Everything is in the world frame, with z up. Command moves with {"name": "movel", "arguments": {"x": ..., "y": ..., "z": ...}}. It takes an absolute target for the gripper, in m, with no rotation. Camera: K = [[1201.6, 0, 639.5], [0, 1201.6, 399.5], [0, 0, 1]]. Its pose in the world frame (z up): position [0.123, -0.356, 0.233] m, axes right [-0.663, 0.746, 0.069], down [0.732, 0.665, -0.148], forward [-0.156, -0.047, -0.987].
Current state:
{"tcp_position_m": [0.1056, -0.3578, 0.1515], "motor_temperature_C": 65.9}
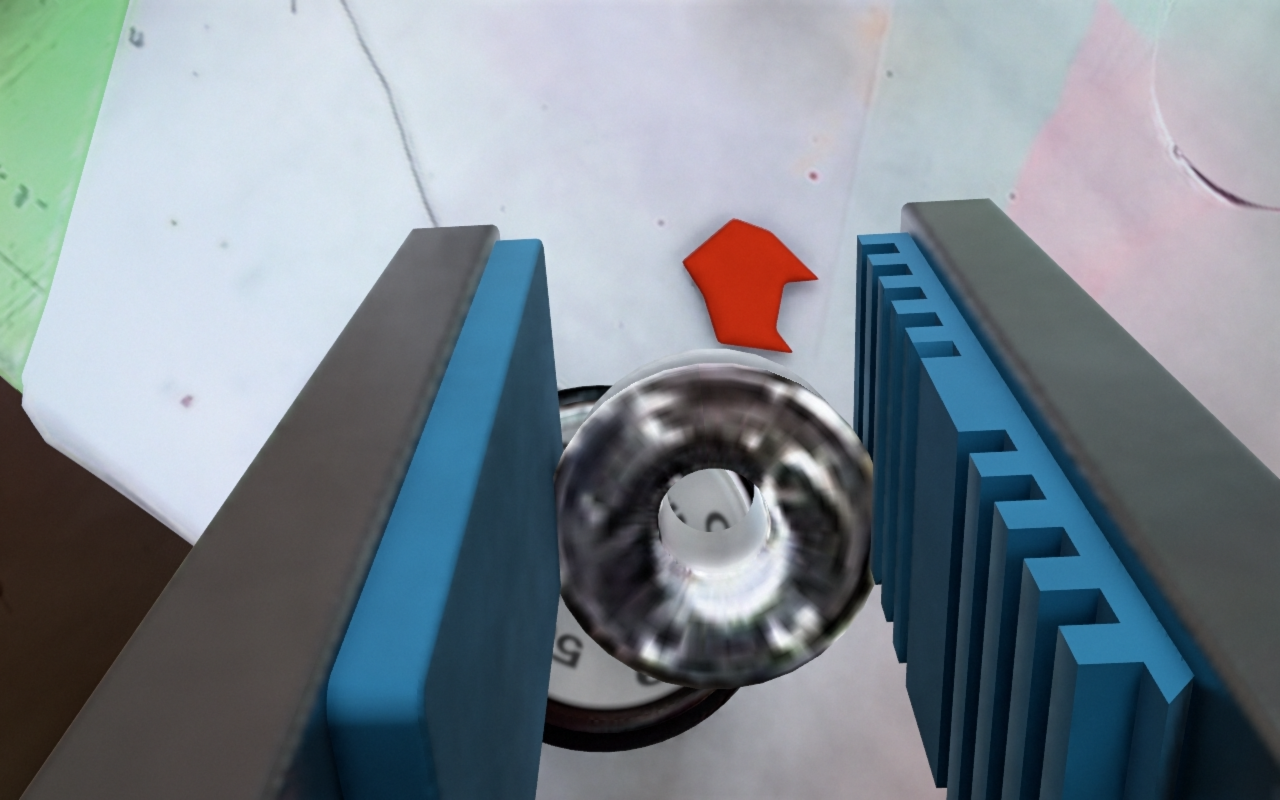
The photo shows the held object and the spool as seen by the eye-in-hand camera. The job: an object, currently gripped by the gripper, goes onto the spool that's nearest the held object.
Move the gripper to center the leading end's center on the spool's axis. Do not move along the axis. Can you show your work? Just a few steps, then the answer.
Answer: Now at [0.1056, -0.3578, 0.1515]
Move by [0.0078, -0.0015, 0.0000]
x: 0.1056 + 0.0078 = 0.1134
y: -0.3578 - 0.0015 = -0.3593
z: 0.1515 + 0.0000 = 0.1515
Final answer: {"name": "movel", "arguments": {"x": 0.1134, "y": -0.3593, "z": 0.1515}}

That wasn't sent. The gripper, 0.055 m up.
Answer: {"name": "movel", "arguments": {"x": 0.1056, "y": -0.3578, "z": 0.2065}}
